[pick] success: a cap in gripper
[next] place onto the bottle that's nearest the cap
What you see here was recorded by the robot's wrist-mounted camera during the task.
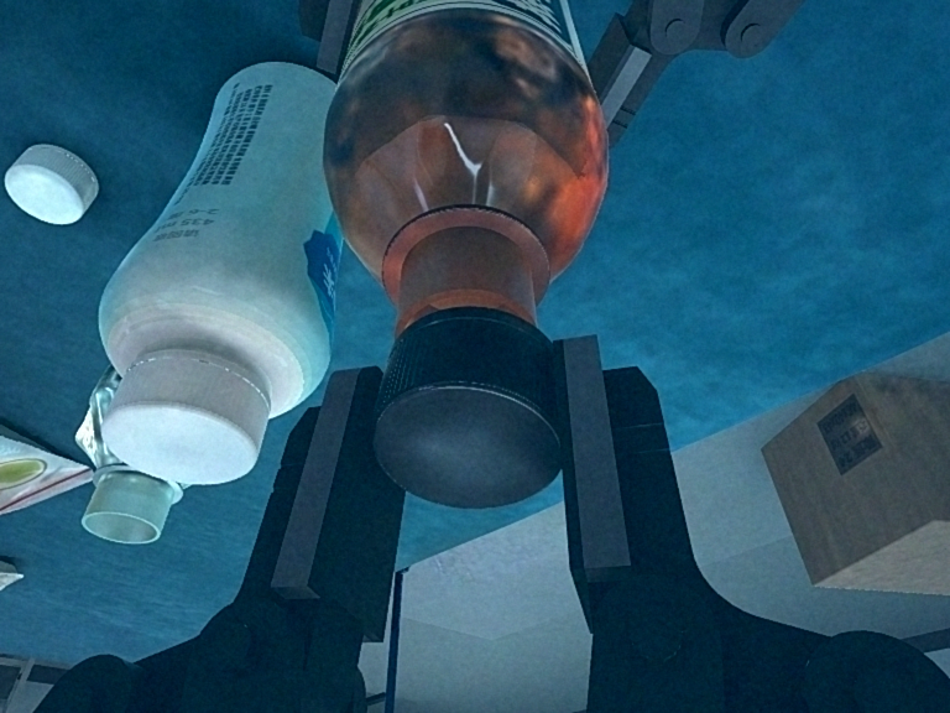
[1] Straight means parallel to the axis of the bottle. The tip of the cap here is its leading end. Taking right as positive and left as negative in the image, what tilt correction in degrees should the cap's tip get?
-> -5°
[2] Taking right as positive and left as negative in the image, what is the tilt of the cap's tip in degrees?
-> 5°
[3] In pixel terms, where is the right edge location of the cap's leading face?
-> [563, 380]
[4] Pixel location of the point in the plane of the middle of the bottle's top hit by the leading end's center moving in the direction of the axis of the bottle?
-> [474, 350]
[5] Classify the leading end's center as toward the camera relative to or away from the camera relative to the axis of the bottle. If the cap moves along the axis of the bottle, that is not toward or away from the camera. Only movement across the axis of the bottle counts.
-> away
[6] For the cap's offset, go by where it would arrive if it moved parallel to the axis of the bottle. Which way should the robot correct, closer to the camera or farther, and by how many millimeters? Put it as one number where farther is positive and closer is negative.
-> -2.1 mm
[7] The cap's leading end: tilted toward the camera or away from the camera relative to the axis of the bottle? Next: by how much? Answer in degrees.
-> away, 7 deg
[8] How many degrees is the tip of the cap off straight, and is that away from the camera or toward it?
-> 7°, away from the camera
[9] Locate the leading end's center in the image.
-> [474, 376]
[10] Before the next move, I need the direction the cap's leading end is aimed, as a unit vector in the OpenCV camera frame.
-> [0.07, -0.66, 0.75]
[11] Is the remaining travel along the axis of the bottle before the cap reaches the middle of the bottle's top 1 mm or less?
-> no
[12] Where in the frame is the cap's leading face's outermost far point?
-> [474, 434]
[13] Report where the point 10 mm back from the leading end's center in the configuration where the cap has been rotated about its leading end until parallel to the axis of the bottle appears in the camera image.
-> [475, 424]
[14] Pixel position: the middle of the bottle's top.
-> [466, 342]
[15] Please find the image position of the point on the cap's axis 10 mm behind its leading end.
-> [470, 419]
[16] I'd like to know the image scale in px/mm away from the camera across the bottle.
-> 3.9
